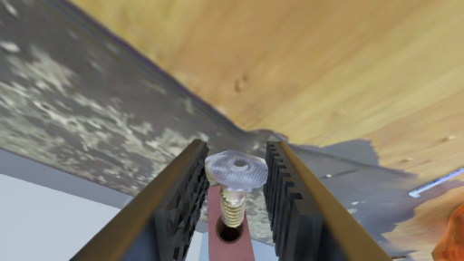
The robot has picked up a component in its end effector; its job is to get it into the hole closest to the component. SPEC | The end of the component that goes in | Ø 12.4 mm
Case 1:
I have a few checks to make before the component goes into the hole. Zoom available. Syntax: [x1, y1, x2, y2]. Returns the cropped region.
[180, 141, 300, 261]
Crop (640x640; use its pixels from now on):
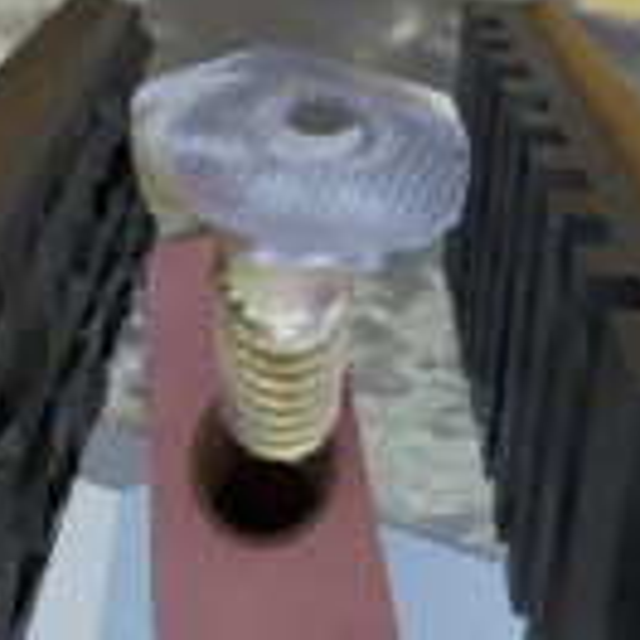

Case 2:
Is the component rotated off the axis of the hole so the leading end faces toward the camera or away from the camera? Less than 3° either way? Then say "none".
none

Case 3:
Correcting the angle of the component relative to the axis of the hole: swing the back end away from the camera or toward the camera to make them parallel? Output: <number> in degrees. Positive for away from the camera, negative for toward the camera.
0

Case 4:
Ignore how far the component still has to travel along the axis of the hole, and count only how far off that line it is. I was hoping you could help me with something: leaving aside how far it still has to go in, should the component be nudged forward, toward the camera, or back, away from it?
back

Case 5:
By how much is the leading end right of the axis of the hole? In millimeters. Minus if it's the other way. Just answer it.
2.1

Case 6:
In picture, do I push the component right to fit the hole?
No
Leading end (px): (280, 399)
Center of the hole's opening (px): (263, 458)
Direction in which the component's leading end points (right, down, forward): [0.00, 0.75, 0.66]
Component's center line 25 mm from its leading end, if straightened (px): (279, 284)
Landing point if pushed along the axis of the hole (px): (280, 472)
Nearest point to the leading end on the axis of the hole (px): (260, 384)
